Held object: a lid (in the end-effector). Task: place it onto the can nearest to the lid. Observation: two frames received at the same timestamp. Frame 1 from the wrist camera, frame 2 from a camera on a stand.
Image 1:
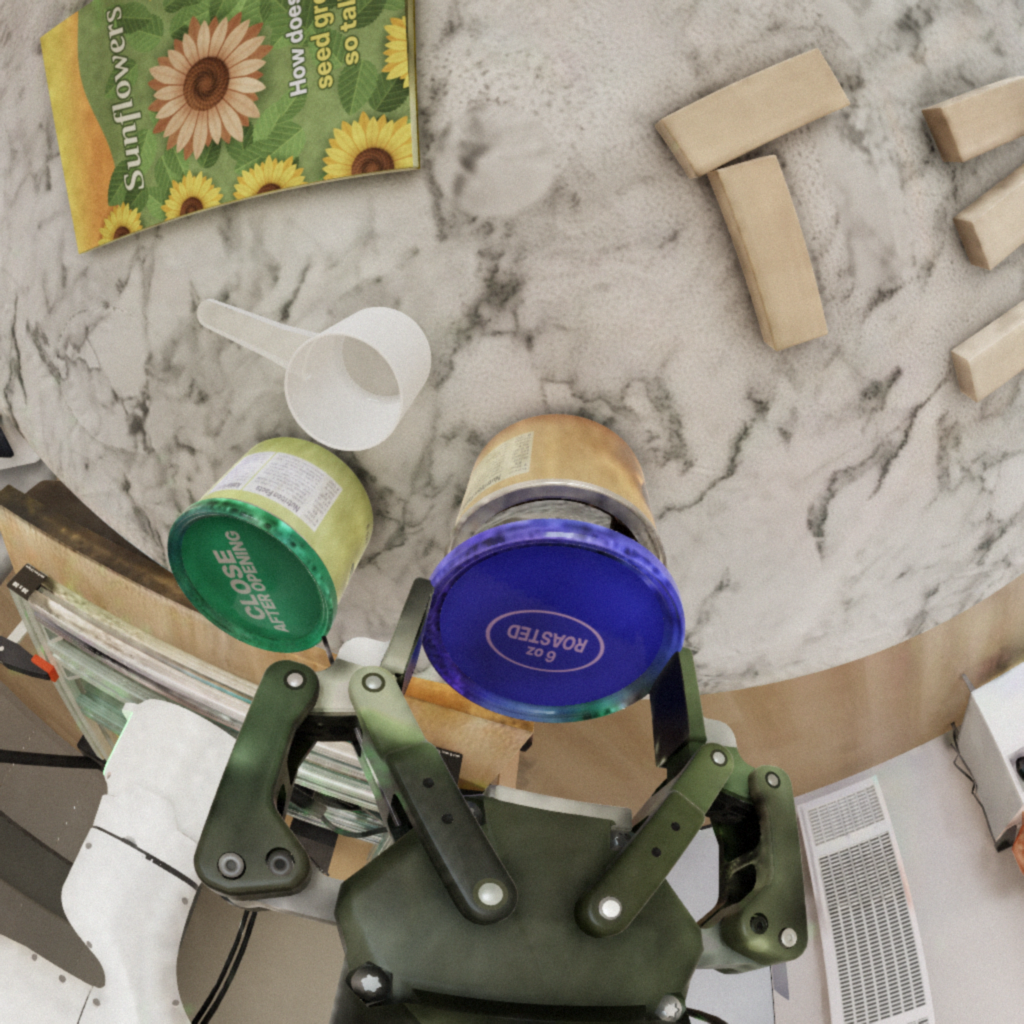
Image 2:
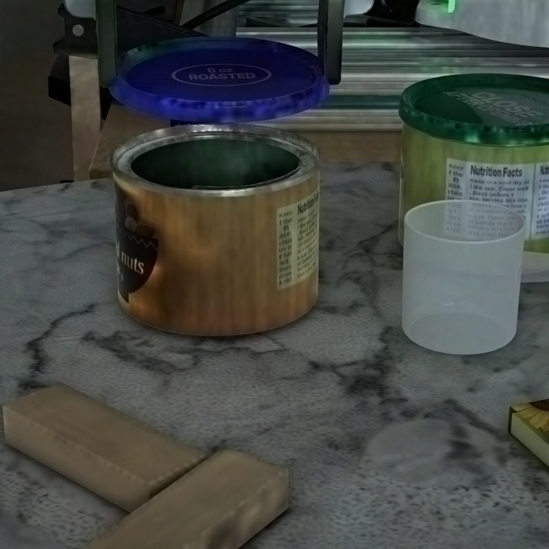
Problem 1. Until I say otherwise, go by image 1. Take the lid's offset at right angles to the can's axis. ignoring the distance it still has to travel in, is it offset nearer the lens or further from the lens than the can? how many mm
nearer the lens, 4.3 mm
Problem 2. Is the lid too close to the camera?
Yes.
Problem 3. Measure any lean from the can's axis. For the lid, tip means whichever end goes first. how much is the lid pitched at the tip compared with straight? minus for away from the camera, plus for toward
-2.5°
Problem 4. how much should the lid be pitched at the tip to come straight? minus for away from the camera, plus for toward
+2.5°
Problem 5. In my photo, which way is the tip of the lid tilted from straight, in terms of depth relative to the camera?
Away from the camera
